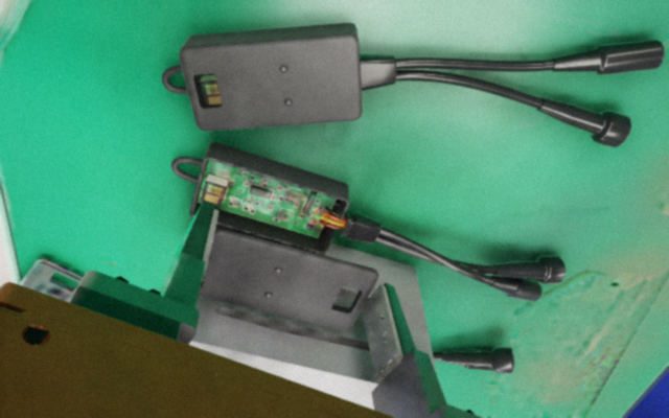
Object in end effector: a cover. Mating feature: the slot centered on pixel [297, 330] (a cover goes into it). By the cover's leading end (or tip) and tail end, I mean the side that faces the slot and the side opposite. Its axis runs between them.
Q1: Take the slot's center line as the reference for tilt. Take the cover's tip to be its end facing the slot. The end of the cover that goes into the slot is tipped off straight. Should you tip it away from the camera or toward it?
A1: away

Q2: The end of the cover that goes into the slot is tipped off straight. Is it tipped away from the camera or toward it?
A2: toward

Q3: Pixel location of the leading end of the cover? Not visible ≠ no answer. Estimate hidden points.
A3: (272, 313)

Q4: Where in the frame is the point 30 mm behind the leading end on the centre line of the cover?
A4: (295, 260)

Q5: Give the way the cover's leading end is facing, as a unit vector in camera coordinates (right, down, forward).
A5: [-0.35, 0.79, 0.51]

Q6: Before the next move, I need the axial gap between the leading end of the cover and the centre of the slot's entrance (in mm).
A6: 3 mm

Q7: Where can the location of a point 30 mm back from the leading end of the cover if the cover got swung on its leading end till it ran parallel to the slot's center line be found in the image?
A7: (295, 262)

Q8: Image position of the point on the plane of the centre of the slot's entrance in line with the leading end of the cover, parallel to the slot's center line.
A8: (271, 317)

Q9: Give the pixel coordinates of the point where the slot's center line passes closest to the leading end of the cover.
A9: (299, 326)
